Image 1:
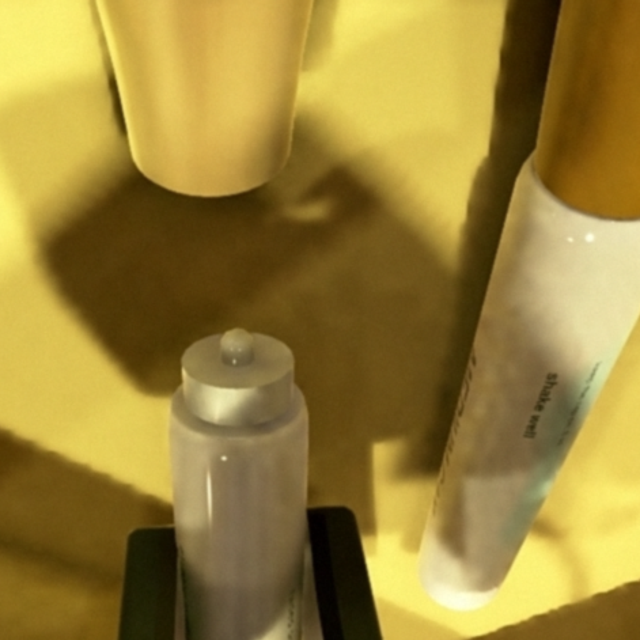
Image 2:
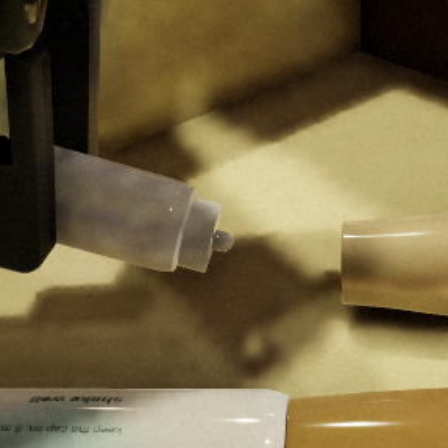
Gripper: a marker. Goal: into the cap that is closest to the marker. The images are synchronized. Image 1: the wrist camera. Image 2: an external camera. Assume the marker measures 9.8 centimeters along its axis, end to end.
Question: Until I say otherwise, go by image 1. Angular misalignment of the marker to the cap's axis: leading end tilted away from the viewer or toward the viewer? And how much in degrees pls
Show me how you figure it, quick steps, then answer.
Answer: Leading end at [236, 330]
30 mm back along its center line: [241, 536]
If it were straight, that would be at [238, 479]
The difference has a component of 63.3 px toward the viewer
At about 6.5 px/mm, that's 63.3 / 6.5 = 9.7 mm
Its back end leans asin(9.7 / 30) = 19° that way, so its leading end points away from the viewer
Final answer: away, 19°
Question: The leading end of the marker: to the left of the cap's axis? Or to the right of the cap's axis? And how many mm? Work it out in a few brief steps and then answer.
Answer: Leading end at [236, 330], cap at [211, 147]
Gap along the axis ≈ 18.8 mm
Pushed straight in, it lands at [235, 184]
Its miss has a component of 22.9 px to the right
Scale that way ≈ 11.11 px/mm
Offset = 22.9 / 11.11 = 2.1 mm
Final answer: right, 2.1 mm
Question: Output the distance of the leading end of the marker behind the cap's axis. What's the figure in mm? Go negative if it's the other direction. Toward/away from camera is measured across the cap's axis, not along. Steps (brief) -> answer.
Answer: Image 1: leading end at [236, 330], cap at [211, 147]
Image 2: leading end at [233, 244], cap at [343, 262]
Let g be the gap along the axis, d the offset away from image 1's camera, and s the offset to the right in image 1
s ≈ 2.1 mm
In image 1 it looks 18.5 mm out along the axis: 0.82 g - 0.57 d + 0.01 s = 18.5
In image 2 it looks -3.1 mm across the axis (down is positive): 0.8 d + 0.6 s = -3.1
Solving: g = 18.7 mm, d = -5.4 mm
Final answer: -5.4
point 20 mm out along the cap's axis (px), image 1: [217, 302]
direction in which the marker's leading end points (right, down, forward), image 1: [-0.01, -0.81, -0.58]
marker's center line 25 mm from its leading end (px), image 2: [97, 206]
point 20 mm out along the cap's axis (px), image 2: [232, 261]
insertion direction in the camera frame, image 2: [0.97, 0.01, -0.24]
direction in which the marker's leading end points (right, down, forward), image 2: [0.96, 0.27, -0.03]
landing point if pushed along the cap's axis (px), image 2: [341, 244]
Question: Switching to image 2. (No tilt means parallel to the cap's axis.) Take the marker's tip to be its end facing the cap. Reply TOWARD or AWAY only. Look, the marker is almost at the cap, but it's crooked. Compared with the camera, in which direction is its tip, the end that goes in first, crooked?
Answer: AWAY
